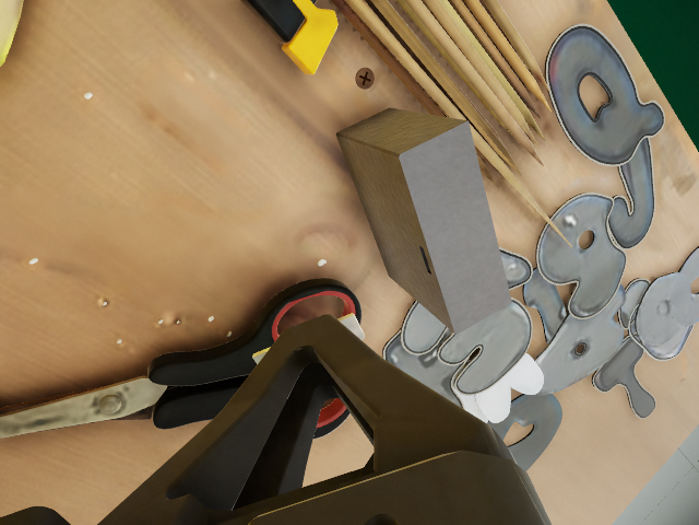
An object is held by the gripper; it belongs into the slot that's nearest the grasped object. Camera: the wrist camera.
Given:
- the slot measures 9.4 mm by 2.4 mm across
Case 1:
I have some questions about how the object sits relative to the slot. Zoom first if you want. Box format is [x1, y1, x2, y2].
[290, 210, 450, 370]
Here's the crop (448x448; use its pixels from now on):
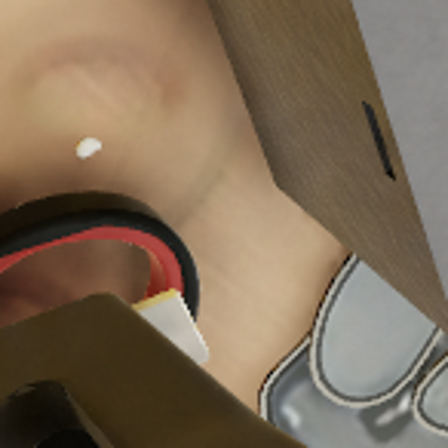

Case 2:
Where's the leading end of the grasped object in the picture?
[195, 323]

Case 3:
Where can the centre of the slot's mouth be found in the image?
[379, 141]

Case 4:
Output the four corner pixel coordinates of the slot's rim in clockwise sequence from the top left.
[361, 99], [372, 107], [396, 182], [385, 173]

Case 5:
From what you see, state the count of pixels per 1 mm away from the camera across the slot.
3.0

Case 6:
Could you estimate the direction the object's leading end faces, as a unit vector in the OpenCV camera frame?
[0.92, -0.39, -0.05]

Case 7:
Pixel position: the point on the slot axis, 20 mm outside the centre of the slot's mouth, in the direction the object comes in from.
[212, 231]

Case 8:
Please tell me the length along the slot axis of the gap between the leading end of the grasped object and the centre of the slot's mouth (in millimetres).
26.7

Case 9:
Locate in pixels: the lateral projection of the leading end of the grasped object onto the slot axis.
[154, 262]

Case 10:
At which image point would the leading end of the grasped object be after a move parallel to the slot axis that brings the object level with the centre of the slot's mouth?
[427, 194]

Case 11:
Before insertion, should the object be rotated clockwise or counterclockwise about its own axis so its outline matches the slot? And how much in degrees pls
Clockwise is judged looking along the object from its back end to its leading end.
1 degree counterclockwise

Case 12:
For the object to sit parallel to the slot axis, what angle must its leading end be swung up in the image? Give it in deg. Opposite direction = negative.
6

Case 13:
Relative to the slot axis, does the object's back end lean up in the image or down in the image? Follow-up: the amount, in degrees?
6 degrees up

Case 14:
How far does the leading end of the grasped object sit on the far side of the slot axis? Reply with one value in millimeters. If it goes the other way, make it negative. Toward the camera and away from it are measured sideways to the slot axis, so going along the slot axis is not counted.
-5.2

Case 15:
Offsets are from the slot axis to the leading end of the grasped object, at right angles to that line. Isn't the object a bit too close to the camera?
Yes

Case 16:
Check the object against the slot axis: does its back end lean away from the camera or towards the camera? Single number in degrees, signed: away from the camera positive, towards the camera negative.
12

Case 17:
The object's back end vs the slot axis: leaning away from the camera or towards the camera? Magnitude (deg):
12 degrees away
